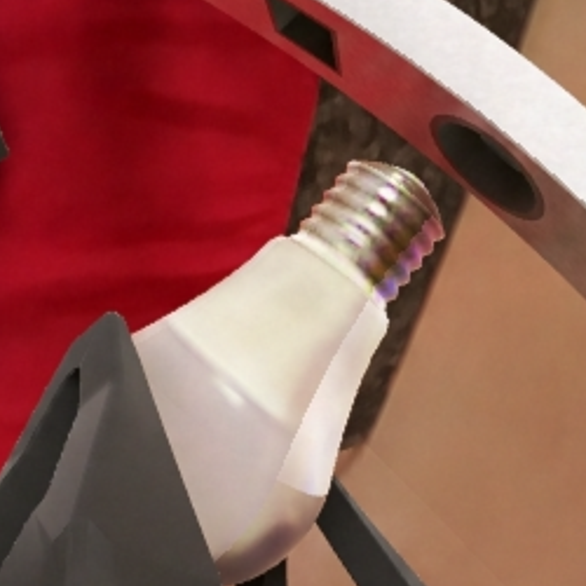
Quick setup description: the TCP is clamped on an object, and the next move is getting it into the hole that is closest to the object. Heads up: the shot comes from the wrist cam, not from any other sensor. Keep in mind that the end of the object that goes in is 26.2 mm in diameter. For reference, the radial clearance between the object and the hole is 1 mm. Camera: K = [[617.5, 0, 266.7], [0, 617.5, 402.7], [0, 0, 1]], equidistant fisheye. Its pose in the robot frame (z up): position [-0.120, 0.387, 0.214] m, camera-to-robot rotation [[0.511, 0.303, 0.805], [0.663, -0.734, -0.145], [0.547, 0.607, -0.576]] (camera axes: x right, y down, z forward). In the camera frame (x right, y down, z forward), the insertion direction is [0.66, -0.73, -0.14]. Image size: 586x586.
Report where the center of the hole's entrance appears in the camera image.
[486, 168]
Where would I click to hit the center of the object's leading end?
[411, 180]
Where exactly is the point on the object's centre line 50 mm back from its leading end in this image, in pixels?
[271, 357]
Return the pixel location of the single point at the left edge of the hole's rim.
[439, 126]
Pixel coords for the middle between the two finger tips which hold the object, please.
[199, 394]
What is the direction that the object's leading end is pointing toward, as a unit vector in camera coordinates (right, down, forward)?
[0.61, -0.78, -0.14]
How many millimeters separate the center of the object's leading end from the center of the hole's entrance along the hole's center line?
15 mm
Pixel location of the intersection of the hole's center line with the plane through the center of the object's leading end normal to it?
[445, 214]
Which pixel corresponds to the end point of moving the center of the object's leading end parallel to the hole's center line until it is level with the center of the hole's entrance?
[453, 135]
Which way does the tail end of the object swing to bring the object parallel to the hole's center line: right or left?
left
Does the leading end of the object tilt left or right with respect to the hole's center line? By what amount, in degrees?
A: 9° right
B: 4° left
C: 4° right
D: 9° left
B
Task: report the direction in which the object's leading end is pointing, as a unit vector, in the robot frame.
[-0.04, 1.00, -0.06]
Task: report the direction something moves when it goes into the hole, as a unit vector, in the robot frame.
[0.00, 1.00, 0.00]
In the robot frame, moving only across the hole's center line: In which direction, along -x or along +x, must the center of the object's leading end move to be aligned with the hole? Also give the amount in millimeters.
+x, 8 mm
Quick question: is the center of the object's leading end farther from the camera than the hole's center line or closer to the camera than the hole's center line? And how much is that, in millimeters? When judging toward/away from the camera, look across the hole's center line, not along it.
closer, 2 mm
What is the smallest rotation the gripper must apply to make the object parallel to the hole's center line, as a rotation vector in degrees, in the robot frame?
[3, 0, -2]
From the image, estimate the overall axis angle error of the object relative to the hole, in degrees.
4°
